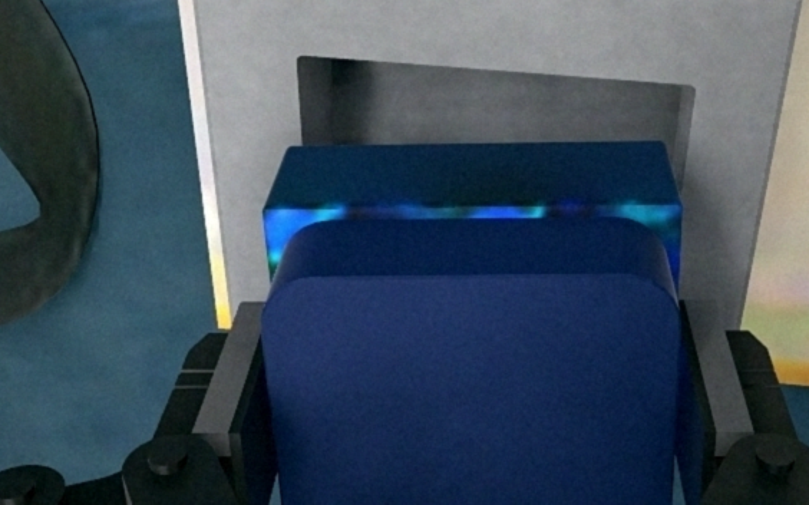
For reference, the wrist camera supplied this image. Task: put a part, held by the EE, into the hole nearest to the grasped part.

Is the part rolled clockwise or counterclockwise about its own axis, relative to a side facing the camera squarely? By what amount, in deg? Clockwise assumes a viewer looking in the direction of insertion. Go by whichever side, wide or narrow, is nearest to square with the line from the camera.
counterclockwise, 3°

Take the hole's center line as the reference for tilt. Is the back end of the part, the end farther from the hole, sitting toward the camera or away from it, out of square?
Toward the camera

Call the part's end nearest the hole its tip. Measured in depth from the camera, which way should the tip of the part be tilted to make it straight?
Toward the camera

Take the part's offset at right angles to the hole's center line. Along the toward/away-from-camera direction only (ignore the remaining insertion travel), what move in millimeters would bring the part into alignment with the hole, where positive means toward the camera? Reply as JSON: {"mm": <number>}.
{"mm": 10}

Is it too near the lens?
No

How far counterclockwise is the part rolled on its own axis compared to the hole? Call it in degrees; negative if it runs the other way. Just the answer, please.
3

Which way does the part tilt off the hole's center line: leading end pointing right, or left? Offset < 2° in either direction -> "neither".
left

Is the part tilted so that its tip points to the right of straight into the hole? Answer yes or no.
no
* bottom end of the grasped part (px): (479, 303)
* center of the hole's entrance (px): (487, 230)
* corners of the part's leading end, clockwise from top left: (285, 143), (665, 137), (652, 446), (316, 448)
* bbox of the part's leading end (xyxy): [285, 137, 665, 448]
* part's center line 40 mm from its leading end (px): (473, 446)
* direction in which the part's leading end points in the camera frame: [0.03, -0.42, 0.91]
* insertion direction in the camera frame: [0.12, -0.56, 0.82]
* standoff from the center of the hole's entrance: 8 mm
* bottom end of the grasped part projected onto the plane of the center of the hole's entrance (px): (484, 275)
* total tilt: 10°
